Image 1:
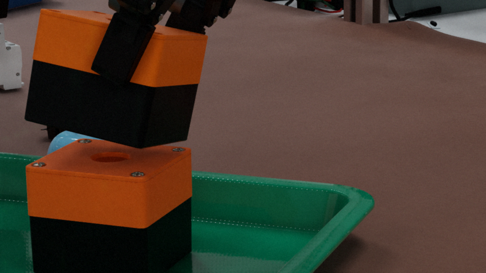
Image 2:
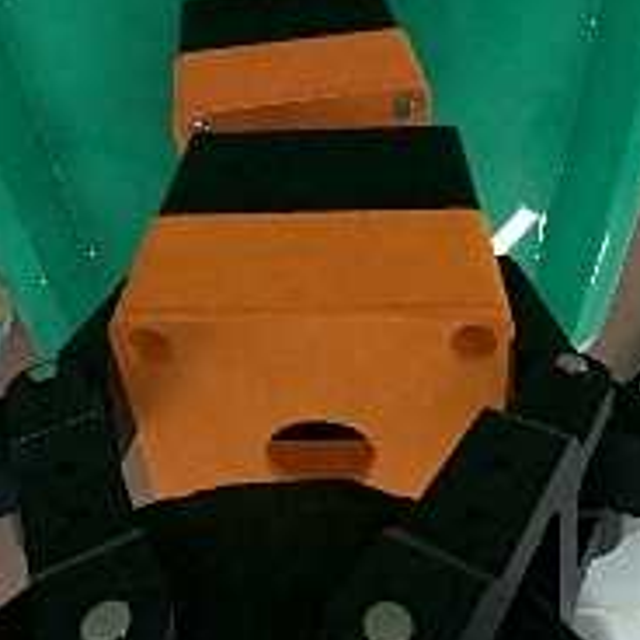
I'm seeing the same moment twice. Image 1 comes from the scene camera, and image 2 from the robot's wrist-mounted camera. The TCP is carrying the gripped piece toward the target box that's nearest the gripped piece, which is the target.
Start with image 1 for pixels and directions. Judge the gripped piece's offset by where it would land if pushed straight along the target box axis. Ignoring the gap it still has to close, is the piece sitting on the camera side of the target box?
Yes
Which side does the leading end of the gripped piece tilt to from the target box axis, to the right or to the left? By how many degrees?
Left, 12 degrees
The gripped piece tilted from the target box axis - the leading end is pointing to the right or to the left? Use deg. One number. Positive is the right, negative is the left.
-12
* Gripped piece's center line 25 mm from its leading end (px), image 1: [114, 89]
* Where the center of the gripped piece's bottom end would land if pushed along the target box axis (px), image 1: [108, 158]
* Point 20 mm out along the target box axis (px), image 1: [108, 124]
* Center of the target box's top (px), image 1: [110, 156]
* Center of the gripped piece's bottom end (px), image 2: [330, 242]
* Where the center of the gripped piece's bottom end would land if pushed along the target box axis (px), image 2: [321, 199]
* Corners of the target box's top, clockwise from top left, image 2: [168, 116], [433, 82], [421, 268], [211, 300]
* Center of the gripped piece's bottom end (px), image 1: [107, 130]
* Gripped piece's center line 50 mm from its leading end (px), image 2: [323, 395]
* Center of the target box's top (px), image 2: [311, 202]
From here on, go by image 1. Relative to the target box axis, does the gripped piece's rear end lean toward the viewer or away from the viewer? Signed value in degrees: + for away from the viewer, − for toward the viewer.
5
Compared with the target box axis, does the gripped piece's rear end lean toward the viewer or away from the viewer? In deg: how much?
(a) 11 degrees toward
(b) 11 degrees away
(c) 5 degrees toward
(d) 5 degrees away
d
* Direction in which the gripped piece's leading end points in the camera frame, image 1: [-0.19, 0.97, 0.14]
